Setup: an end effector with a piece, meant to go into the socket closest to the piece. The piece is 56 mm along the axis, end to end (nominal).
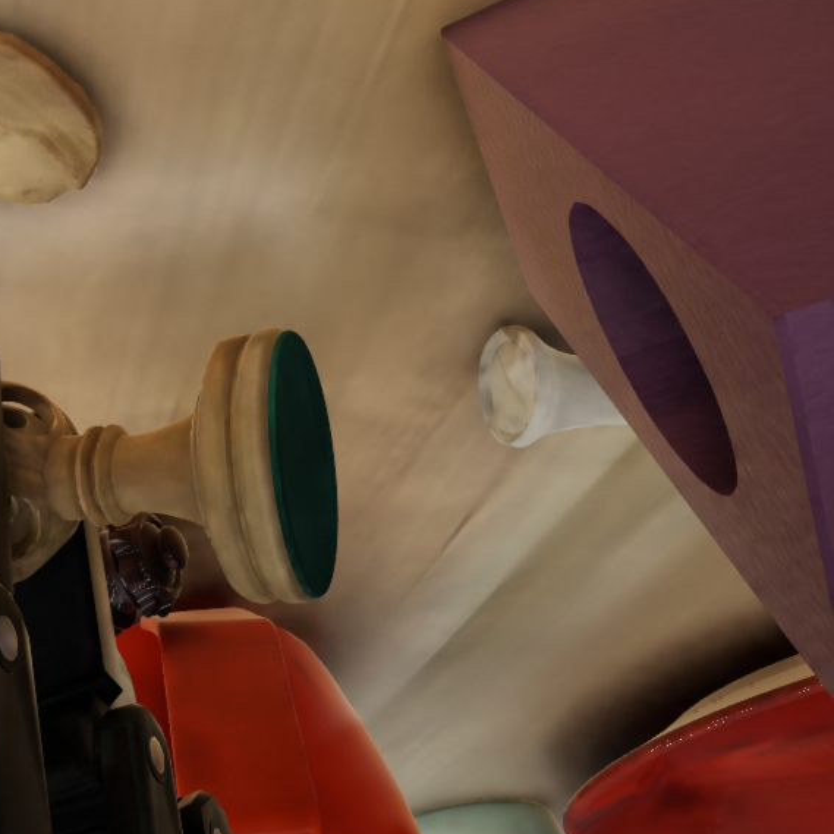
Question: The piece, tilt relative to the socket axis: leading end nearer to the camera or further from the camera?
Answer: nearer

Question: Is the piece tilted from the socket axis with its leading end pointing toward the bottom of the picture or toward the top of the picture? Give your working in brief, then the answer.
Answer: Leading end at (310, 458)
30 mm back along its center line: (82, 473)
If it were straight, that would be at (83, 534)
The difference has a component of 59.1 px toward the top of the picture
At about 8.04 px/mm, that's 59.1 / 8.04 = 7.4 mm
Its tail end leans asin(7.4 / 30) = 14° that way, so its leading end points toward the bottom of the picture
So: down

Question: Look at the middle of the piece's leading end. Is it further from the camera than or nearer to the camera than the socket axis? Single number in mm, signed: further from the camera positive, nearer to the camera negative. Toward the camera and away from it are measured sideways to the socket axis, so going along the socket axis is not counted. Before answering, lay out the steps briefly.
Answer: Leading end at (310, 458), socket at (643, 343)
Gap along the axis ≈ 38.4 mm
Pushed straight in, it lands at (663, 340)
Its miss has a component of 18.8 px nearer to the camera
Scale that way ≈ 2.32 px/mm
Offset = 18.8 / 2.32 = 8.1 mm
So: -8.1
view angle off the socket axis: 78°
